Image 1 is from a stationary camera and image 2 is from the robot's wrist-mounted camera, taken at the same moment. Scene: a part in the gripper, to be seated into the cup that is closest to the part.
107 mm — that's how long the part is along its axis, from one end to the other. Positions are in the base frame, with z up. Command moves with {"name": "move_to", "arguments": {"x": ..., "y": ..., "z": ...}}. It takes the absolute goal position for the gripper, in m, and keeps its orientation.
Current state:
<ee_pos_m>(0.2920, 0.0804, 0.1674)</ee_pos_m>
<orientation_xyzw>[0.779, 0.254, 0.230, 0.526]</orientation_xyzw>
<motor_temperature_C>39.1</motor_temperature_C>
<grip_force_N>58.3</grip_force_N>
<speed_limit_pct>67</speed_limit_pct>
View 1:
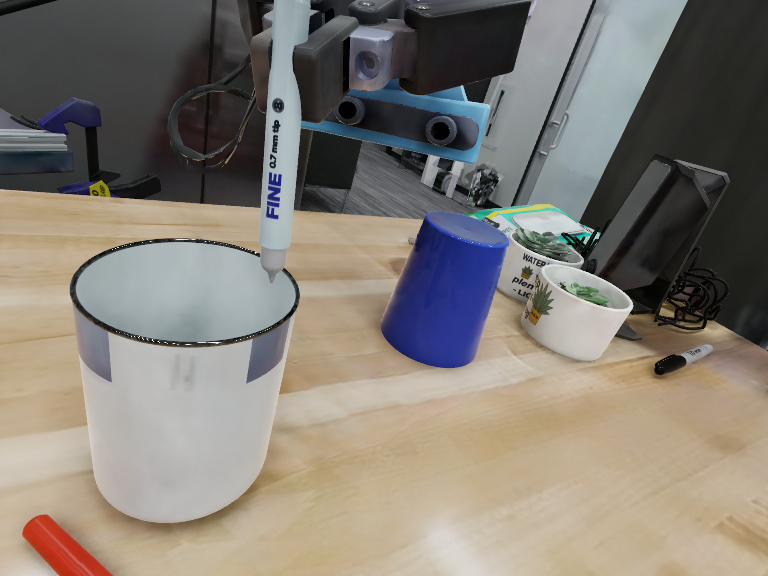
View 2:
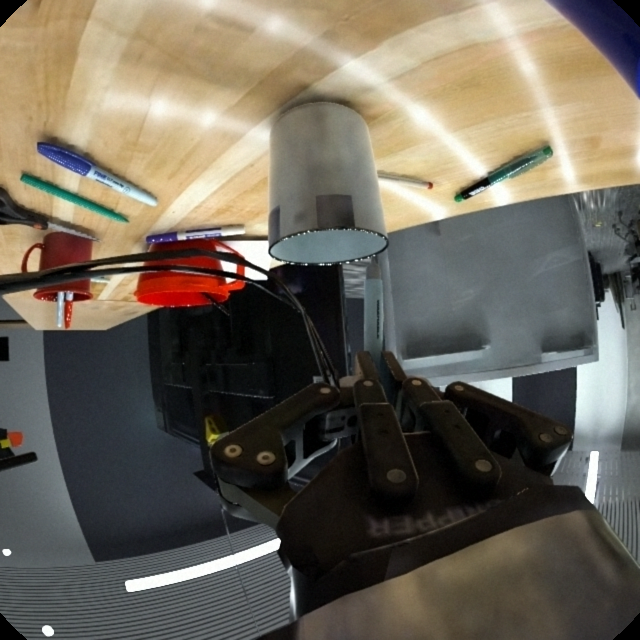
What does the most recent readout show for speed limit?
67%
